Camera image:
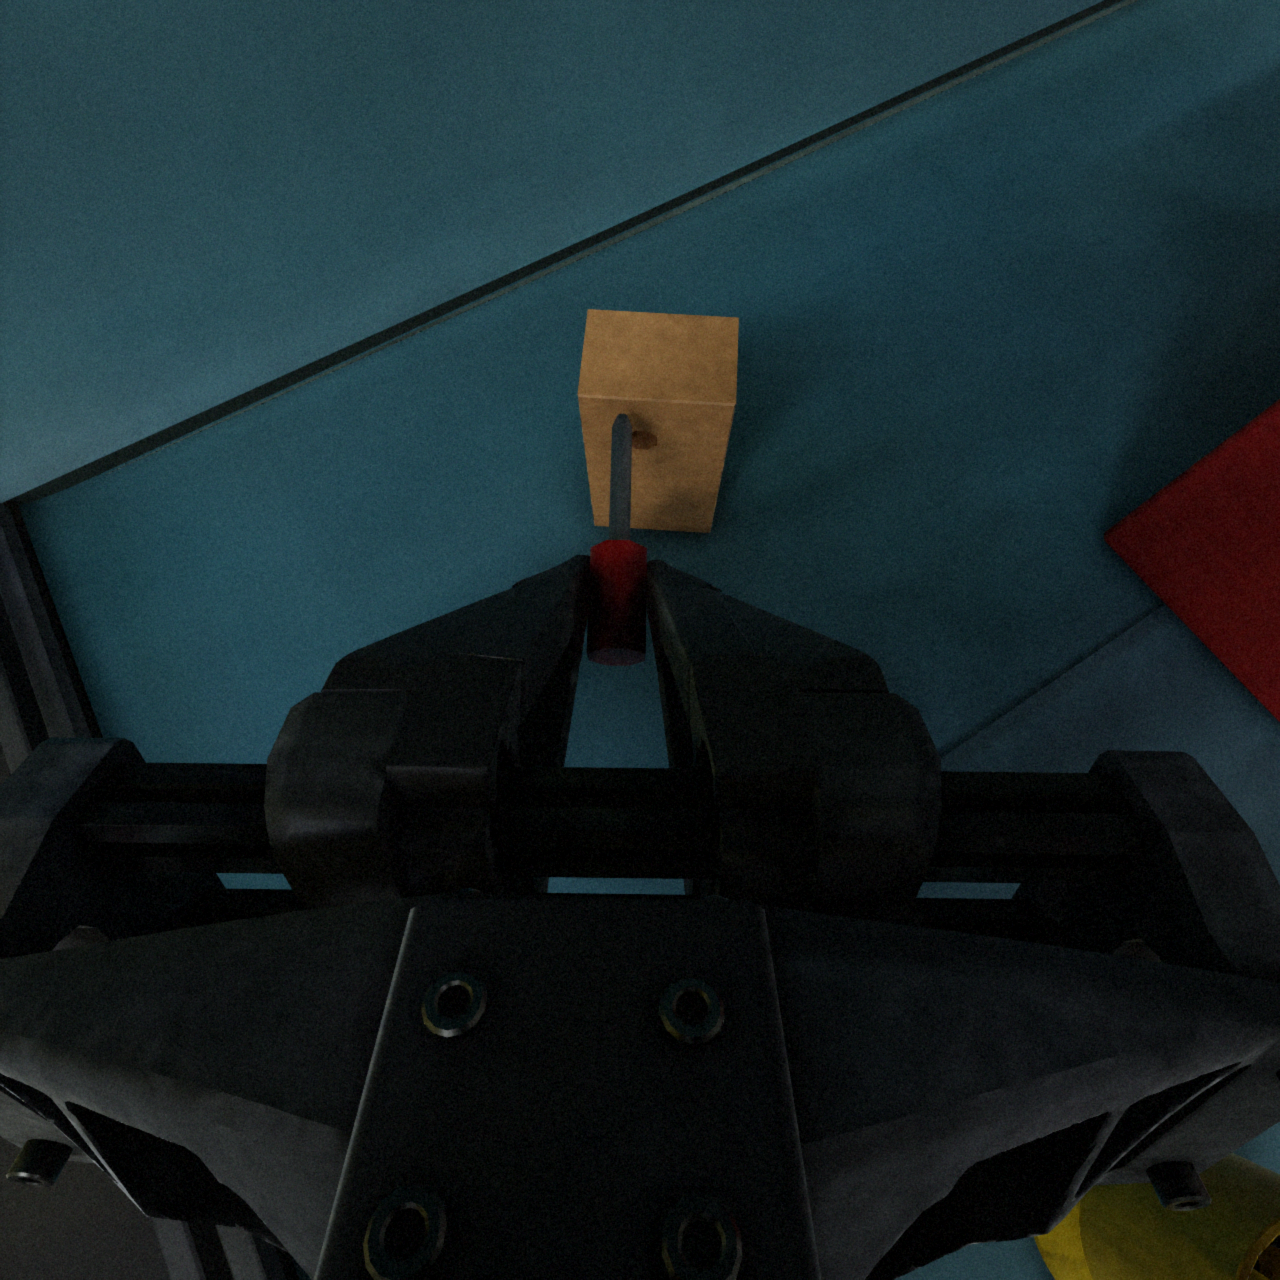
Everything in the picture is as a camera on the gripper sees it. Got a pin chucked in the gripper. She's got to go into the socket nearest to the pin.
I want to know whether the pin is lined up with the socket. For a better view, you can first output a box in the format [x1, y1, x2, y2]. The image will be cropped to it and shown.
[440, 280, 710, 550]
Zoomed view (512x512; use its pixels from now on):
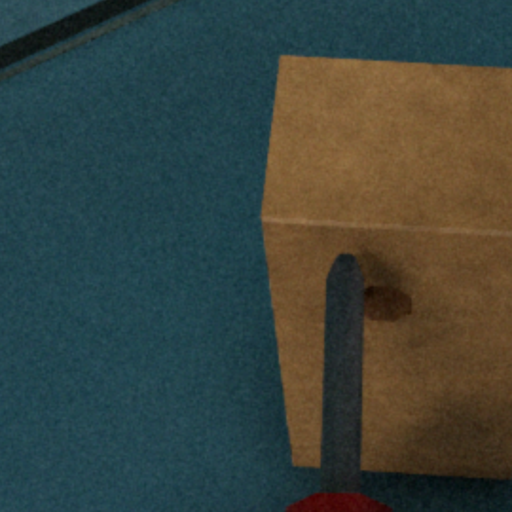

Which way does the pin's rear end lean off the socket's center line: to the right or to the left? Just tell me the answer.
right

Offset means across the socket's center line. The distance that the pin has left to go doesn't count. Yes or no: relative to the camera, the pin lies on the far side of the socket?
No

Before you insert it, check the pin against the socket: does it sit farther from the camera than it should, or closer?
Closer
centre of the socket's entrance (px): (383, 304)
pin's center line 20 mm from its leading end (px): (342, 388)
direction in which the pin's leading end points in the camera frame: [0.01, -0.94, 0.33]
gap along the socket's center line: 4.1 mm
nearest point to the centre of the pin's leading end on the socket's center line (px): (381, 328)
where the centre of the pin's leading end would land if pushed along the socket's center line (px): (348, 231)
